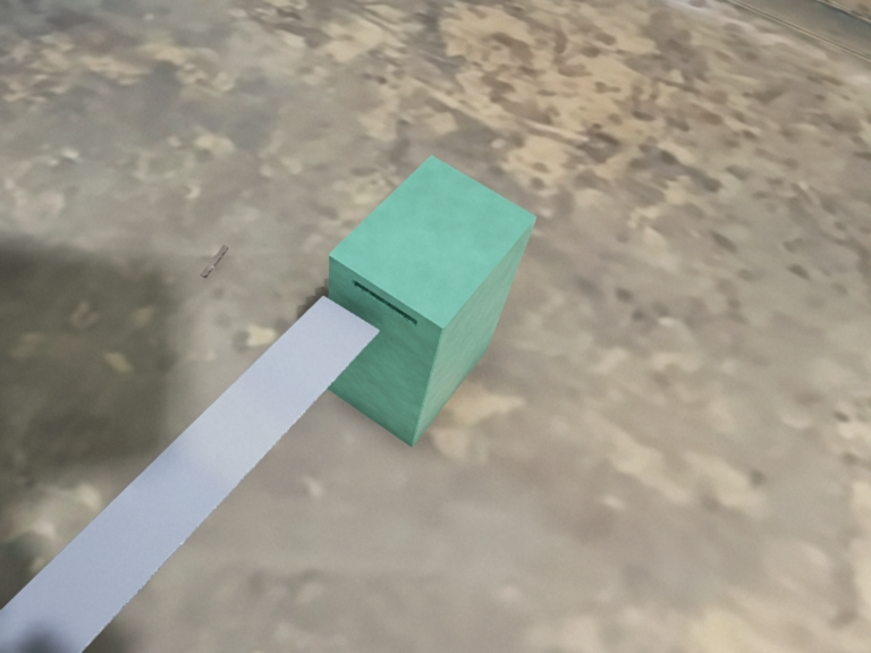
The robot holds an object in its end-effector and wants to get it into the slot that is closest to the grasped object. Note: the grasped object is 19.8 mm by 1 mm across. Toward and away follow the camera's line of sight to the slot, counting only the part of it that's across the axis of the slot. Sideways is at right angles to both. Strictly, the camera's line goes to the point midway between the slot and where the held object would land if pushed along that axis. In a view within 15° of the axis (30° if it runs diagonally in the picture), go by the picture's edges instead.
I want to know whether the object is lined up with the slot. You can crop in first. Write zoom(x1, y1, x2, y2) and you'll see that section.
zoom(220, 180, 560, 520)
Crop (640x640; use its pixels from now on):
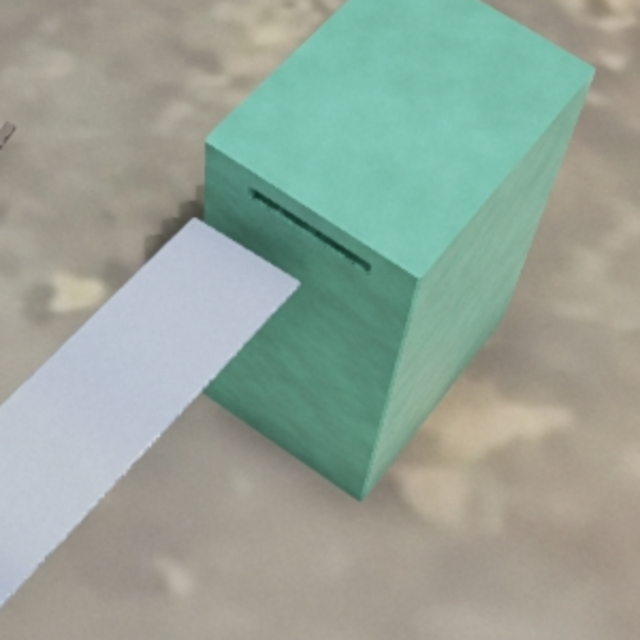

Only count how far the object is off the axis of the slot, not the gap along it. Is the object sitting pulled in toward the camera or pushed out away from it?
Pushed out away from the camera, 9 mm.

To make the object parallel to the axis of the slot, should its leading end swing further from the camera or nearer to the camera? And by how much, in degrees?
0.8 deg further

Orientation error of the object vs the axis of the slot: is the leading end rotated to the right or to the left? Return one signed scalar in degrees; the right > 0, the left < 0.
0.8

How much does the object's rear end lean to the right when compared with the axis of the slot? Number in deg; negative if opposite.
-0.8

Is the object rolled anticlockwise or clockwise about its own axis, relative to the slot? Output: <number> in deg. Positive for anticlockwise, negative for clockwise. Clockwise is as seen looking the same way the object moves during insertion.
5.2

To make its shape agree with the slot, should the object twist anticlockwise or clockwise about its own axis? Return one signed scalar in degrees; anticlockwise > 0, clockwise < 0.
-5.2
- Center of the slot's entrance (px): (308, 230)
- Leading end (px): (246, 250)
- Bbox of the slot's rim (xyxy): [247, 185, 371, 275]
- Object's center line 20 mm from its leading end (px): (156, 342)
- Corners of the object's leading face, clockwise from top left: (194, 216), (299, 281), (299, 285), (195, 220)
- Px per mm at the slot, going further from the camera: 3.5
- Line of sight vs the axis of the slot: 60.4 deg
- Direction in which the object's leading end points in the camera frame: [0.57, -0.65, 0.50]
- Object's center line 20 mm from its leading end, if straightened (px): (158, 343)
